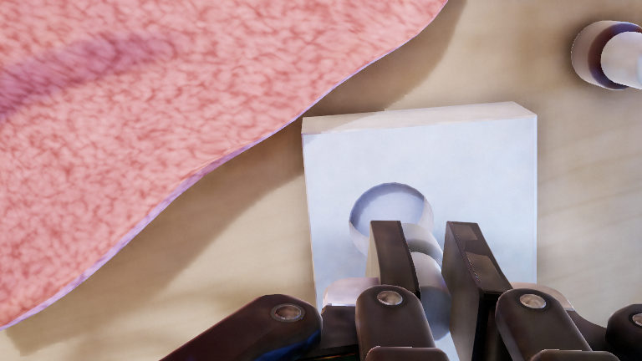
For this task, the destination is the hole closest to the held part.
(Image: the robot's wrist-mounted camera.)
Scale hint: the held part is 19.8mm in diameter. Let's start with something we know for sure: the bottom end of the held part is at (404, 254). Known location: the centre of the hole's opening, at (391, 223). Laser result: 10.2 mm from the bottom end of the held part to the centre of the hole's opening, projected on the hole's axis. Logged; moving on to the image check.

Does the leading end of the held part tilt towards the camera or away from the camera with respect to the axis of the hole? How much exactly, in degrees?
1° away
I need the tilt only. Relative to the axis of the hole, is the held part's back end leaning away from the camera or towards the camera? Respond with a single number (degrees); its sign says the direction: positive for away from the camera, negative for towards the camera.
-1
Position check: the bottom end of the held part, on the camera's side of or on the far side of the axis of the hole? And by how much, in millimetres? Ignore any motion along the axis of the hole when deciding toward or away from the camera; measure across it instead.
7 mm to the far side
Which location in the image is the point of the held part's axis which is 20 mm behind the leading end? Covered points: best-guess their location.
(413, 280)
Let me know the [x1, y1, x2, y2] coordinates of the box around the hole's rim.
[348, 182, 434, 263]
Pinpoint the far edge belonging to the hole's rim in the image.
(404, 261)
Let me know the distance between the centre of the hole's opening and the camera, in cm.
21.3 cm
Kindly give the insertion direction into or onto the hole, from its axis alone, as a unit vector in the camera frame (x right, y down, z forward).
[-0.01, -0.26, 0.97]
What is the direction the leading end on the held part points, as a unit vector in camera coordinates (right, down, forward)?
[-0.01, -0.23, 0.97]
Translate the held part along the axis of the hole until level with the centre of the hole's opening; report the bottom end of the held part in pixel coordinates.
(400, 242)
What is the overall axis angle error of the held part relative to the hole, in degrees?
1
